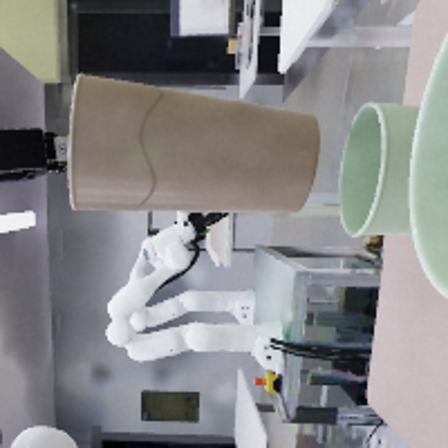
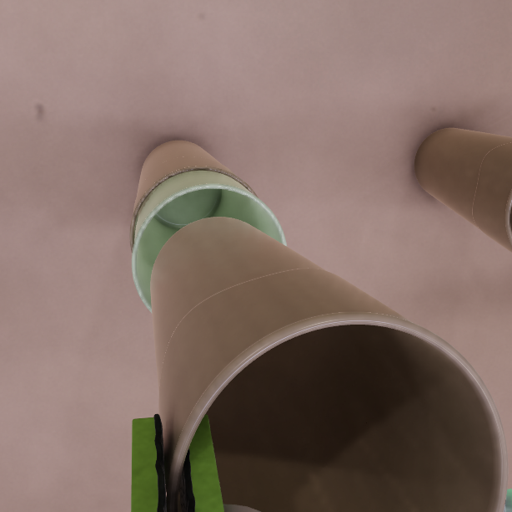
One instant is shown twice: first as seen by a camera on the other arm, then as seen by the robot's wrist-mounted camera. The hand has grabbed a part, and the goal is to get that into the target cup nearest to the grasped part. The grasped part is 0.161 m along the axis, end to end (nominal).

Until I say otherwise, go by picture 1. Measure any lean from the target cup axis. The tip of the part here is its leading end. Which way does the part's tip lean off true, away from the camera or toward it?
Away
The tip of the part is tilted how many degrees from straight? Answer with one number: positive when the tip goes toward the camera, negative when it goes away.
-3°
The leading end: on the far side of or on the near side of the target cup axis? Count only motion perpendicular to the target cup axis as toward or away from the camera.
far side
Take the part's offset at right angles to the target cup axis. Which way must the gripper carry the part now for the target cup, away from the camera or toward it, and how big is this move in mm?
Toward the camera, 3 mm.
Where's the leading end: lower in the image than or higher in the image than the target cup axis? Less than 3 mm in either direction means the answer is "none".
higher
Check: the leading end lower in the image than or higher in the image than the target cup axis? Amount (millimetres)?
higher, 4 mm
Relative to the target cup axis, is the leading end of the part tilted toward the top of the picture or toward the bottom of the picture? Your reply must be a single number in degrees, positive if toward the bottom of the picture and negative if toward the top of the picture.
4
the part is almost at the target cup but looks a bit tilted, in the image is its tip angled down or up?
its tip is angled down.
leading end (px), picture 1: [304, 165]
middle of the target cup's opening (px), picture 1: [358, 171]
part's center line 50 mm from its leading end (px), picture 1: [234, 158]
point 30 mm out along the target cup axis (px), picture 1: [315, 171]
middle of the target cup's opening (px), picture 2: [211, 261]
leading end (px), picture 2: [215, 281]
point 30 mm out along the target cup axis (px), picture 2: [219, 283]
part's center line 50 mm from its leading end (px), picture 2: [239, 319]
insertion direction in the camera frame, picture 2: [-0.10, -0.13, 0.99]
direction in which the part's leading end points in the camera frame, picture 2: [-0.16, -0.05, 0.99]
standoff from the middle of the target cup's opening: 37 mm
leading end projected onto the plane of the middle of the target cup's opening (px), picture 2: [206, 254]
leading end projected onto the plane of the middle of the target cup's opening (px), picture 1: [358, 165]
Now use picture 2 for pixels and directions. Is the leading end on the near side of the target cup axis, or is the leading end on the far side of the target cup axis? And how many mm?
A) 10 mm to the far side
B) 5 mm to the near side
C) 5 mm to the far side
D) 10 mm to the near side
B
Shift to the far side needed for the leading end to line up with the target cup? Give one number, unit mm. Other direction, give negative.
5
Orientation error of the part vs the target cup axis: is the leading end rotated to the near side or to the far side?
far side
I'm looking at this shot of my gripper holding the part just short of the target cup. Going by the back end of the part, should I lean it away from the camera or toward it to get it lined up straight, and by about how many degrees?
Away from the camera, 3°
